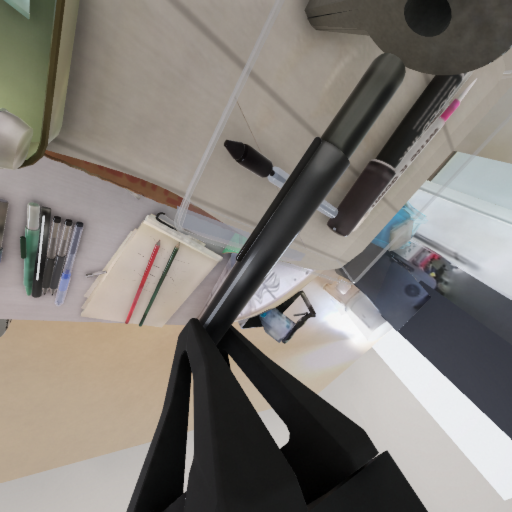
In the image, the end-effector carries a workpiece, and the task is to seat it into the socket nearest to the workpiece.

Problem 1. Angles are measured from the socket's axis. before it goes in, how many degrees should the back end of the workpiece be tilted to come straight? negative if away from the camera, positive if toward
-5°
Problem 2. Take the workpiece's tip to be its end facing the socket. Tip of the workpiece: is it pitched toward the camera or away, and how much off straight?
Away, 5°
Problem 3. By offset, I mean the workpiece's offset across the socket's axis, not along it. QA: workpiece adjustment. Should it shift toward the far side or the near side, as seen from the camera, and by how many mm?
Near side, 7.2 mm
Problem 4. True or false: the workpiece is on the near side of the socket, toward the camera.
False
